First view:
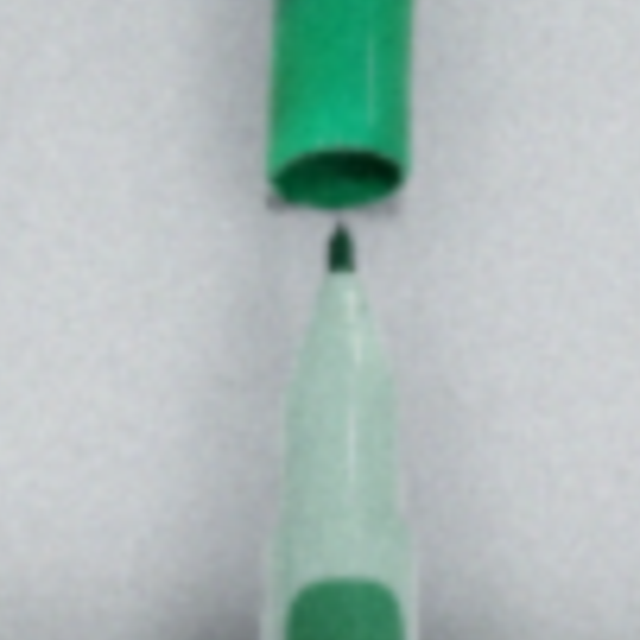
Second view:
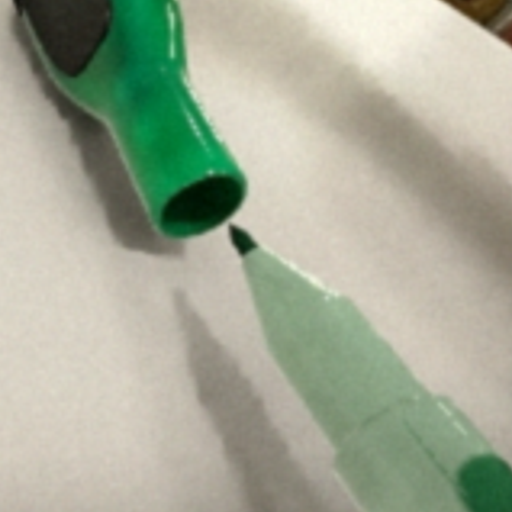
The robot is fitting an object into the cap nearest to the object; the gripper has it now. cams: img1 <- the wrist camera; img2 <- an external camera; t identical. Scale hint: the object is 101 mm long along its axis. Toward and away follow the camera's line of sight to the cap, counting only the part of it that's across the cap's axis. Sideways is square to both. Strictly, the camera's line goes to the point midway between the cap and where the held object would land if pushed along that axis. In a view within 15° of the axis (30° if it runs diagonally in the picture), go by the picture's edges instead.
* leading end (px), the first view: [340, 218]
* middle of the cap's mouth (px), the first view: [338, 178]
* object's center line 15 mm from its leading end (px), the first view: [340, 411]
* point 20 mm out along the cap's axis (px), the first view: [334, 450]
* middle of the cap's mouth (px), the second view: [201, 206]
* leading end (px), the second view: [228, 222]
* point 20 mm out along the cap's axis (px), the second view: [293, 377]
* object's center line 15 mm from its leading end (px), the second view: [316, 338]
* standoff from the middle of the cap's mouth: 3.8 mm
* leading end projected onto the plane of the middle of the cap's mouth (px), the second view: [212, 194]
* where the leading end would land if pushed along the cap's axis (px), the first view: [340, 166]
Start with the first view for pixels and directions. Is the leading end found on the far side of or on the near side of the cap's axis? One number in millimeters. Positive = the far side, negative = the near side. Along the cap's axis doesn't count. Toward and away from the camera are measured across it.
-1.9
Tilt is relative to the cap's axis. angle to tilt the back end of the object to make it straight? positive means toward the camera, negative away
-8°
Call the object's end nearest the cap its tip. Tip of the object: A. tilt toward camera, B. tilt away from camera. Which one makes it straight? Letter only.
A
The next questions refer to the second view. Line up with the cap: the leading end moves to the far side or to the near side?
far side
